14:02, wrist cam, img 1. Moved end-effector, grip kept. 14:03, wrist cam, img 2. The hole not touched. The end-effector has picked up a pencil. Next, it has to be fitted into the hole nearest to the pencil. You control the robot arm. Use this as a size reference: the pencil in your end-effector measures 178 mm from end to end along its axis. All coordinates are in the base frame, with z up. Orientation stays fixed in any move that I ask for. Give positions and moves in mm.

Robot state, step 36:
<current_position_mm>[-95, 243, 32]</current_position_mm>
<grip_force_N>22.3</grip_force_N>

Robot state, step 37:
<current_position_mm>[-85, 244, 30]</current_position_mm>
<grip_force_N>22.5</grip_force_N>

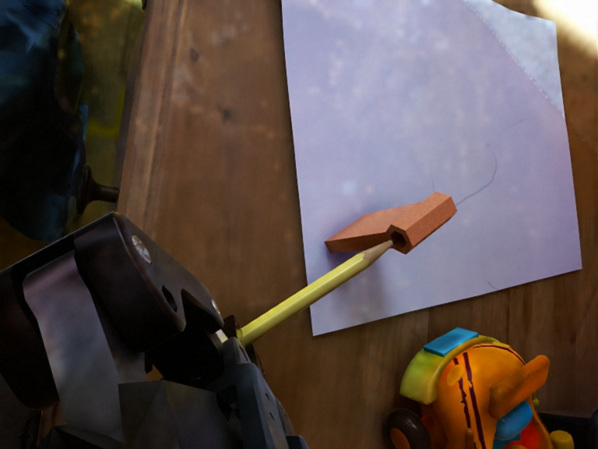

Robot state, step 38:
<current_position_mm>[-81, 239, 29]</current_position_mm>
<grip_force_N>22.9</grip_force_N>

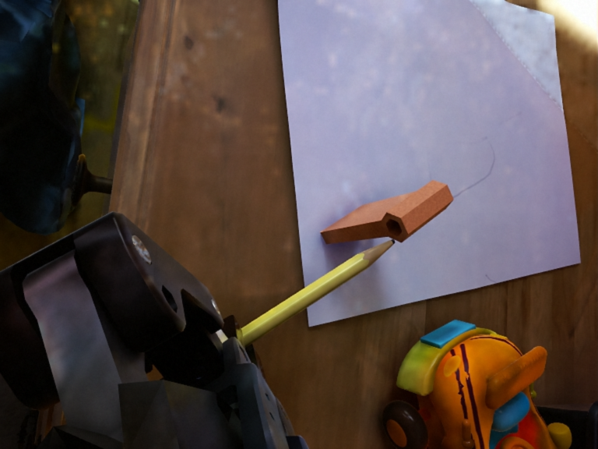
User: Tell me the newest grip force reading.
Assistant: 22.9 N
